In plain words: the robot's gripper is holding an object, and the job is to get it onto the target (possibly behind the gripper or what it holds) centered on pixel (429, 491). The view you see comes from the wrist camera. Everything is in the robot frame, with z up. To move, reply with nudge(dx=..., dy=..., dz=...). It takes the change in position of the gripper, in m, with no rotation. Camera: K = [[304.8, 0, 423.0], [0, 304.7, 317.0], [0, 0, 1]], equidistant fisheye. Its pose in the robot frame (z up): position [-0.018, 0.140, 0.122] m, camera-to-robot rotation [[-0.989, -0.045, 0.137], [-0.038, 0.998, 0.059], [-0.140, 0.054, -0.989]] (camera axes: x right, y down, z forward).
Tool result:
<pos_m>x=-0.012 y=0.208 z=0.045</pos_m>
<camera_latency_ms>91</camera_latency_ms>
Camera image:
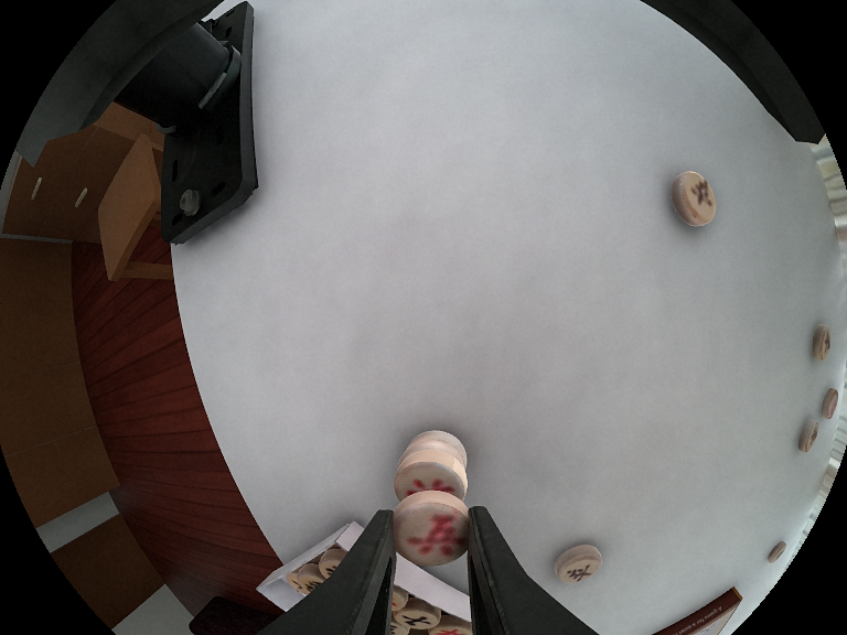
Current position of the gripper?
x=-0.012 y=0.208 z=0.045
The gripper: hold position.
nudge(dx=0.000, dy=0.000, dz=0.000)
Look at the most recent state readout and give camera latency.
91 ms
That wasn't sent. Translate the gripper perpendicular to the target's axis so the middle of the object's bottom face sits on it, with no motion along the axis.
nudge(dx=0.002, dy=-0.006, dz=0.000)
